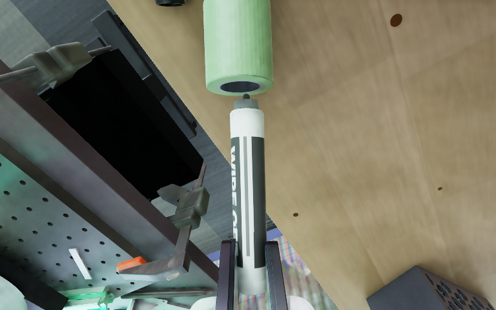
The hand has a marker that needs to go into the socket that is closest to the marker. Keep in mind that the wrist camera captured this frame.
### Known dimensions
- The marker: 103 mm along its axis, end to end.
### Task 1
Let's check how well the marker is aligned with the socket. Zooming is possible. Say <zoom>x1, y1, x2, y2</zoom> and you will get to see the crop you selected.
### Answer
<zoom>150, 70, 320, 240</zoom>
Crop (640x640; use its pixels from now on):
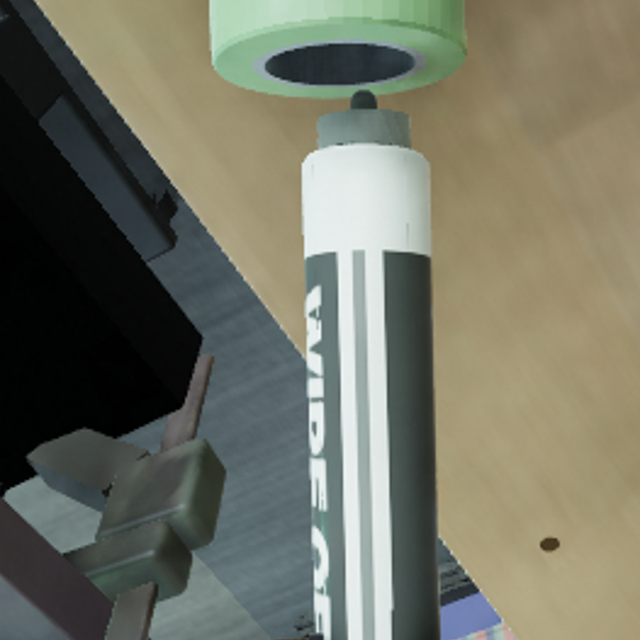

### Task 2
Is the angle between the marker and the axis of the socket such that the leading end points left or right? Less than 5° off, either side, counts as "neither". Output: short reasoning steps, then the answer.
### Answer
Leading end at (363, 89)
50 mm back along its center line: (372, 446)
If it were straight, that would be at (377, 445)
The difference has a component of 5.1 px left
At about 7.2 px/mm, that's 5.1 / 7.2 = 0.7 mm
Its tail end leans asin(0.7 / 50) = 1° that way, so its leading end points right
Answer: neither

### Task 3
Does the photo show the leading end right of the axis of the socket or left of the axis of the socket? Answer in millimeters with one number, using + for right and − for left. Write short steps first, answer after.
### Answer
Leading end at (363, 89), socket at (340, 65)
Gap along the axis ≈ 2.3 mm
Pushed straight in, it lands at (362, 73)
Its miss has a component of 22.3 px right
Scale that way ≈ 7.25 px/mm
Offset = 22.3 / 7.25 = 3.1 mm
Answer: 3.1

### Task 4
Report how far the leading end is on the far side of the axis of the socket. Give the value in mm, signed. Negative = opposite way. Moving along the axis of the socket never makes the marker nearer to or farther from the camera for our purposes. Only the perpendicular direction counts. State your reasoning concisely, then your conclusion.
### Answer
Leading end at (363, 89), socket at (340, 65)
Gap along the axis ≈ 2.3 mm
Pushed straight in, it lands at (362, 73)
Its miss has a component of 8.3 px away from the camera
Scale that way ≈ 2.1 px/mm
Offset = 8.3 / 2.1 = 4.0 mm
Answer: 4.0
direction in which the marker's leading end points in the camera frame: [-0.02, -1.00, 0.03]
